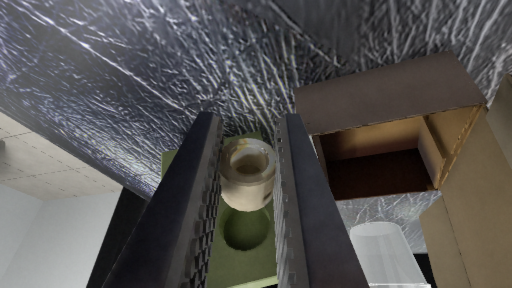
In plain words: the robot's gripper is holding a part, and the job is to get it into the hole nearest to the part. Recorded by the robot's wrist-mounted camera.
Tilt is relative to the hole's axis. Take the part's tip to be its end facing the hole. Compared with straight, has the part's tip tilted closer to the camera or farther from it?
Closer to the camera.
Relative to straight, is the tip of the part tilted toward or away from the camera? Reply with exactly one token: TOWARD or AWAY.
TOWARD
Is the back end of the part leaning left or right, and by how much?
Right, 9°
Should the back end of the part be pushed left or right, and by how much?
Left, 9°
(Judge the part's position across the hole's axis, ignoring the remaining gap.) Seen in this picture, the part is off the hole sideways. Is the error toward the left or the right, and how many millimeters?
Toward the right, 5.7 mm
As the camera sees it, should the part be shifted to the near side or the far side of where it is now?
the near side
